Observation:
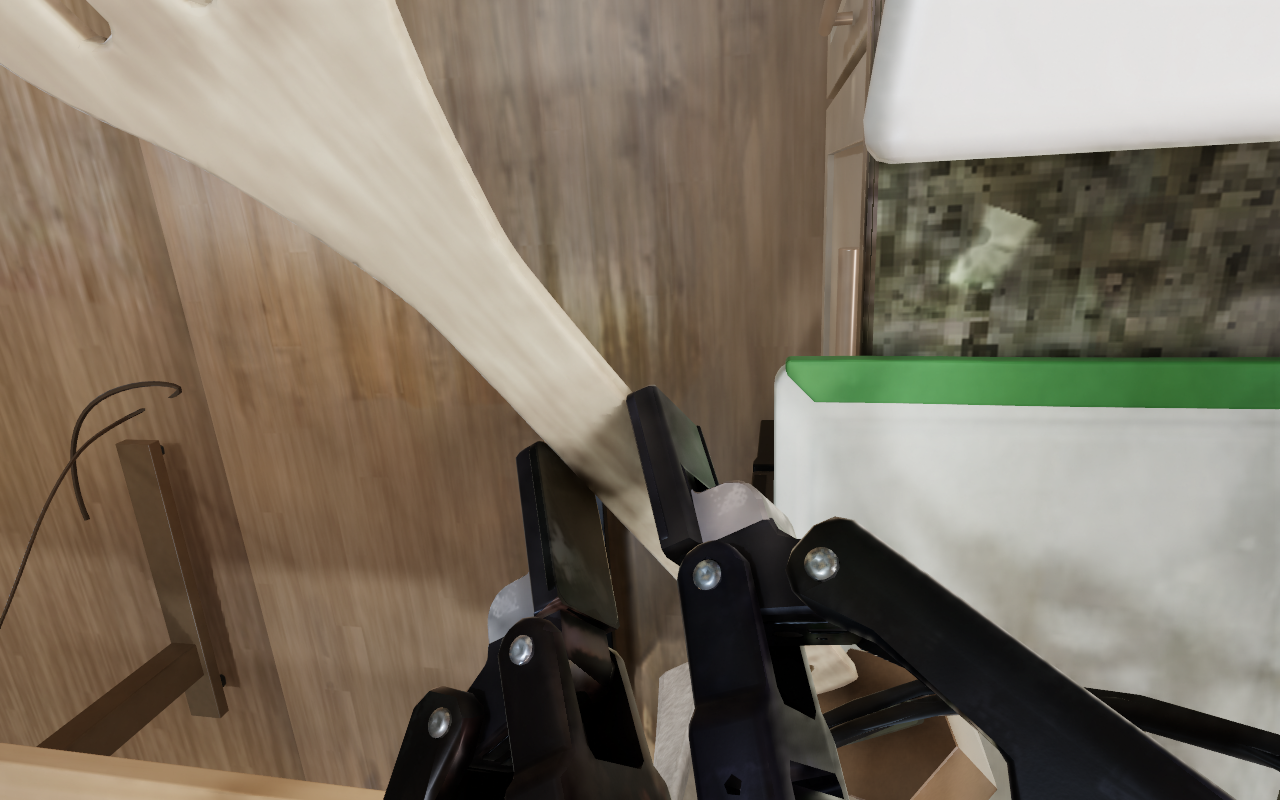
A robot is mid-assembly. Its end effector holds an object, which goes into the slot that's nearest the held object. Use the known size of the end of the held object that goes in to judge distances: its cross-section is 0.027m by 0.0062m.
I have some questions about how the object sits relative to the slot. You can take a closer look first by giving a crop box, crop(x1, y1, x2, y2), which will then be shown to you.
crop(660, 470, 990, 800)
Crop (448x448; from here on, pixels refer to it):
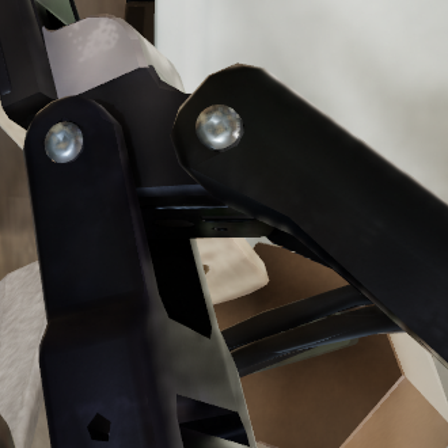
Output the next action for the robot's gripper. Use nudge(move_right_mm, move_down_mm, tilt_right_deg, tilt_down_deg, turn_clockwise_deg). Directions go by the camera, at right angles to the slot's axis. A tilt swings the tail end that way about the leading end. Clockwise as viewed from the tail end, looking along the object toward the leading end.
nudge(13.9, 14.3, -3, 2, -1)
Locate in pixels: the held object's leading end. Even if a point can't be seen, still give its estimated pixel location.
[218, 292]
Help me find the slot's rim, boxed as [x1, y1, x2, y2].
[230, 313, 350, 372]
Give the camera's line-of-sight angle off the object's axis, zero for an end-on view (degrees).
26.7 degrees
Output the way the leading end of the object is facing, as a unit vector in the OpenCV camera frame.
[0.49, 0.62, 0.61]
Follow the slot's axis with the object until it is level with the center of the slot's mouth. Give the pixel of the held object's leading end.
[222, 295]
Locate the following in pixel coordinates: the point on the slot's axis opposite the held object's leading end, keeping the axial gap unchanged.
[285, 341]
